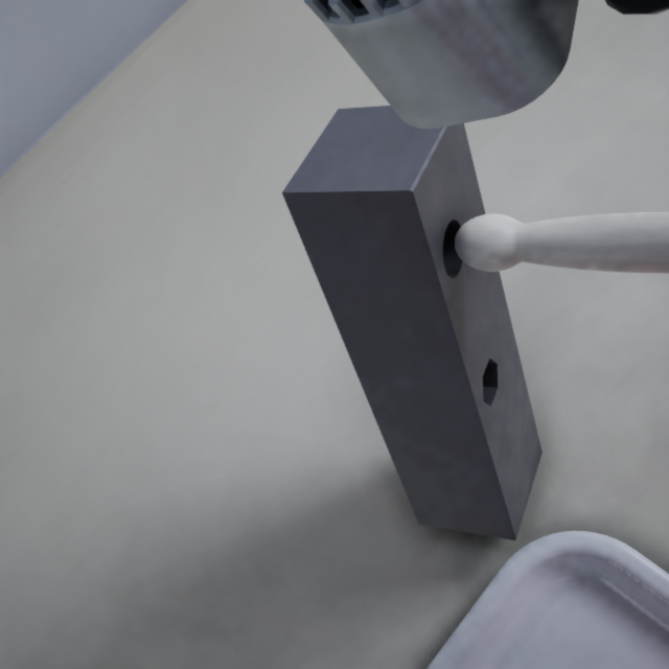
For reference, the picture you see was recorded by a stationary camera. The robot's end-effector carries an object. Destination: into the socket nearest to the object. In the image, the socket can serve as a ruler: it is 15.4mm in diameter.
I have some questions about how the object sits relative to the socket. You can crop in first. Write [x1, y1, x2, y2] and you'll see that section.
[400, 90, 640, 330]
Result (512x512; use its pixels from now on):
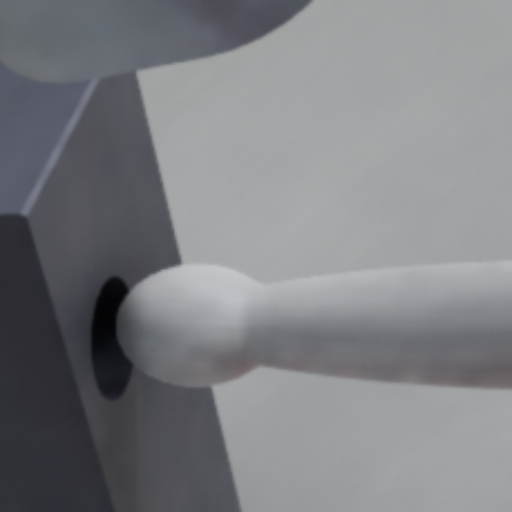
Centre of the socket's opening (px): (114, 339)
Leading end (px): (118, 325)
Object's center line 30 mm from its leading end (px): (366, 325)
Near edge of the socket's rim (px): (91, 338)
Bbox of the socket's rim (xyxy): [91, 276, 136, 400]
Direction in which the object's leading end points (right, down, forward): [-0.88, -0.05, 0.48]
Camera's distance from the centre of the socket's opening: 24.1 cm
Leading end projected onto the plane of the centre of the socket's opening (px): (107, 325)
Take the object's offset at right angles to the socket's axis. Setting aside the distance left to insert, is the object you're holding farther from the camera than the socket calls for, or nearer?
Nearer
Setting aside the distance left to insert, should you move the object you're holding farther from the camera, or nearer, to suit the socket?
Farther
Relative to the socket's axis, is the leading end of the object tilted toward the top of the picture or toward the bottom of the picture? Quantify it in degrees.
Down, 1 degree
